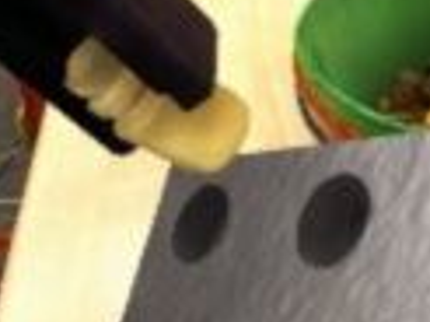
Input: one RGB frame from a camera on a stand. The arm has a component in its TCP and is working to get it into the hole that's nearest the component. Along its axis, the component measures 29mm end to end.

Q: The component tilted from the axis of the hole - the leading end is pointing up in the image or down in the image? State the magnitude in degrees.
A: 2.6° up

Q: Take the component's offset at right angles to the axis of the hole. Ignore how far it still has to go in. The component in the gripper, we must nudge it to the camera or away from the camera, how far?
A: To the camera, 8.1 mm.

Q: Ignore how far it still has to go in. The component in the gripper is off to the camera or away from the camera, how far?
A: Away from the camera, 8.1 mm.

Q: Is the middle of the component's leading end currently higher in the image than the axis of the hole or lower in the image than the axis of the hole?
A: Higher

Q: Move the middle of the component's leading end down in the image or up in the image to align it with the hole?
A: Down

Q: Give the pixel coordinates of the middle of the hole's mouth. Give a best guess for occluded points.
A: (332,220)

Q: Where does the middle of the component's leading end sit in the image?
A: (225,137)

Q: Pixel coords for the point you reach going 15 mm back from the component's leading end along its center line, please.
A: (152,98)

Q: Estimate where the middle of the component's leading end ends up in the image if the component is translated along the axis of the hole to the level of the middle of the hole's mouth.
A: (313,189)

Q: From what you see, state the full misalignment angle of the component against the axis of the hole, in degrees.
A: 3.5
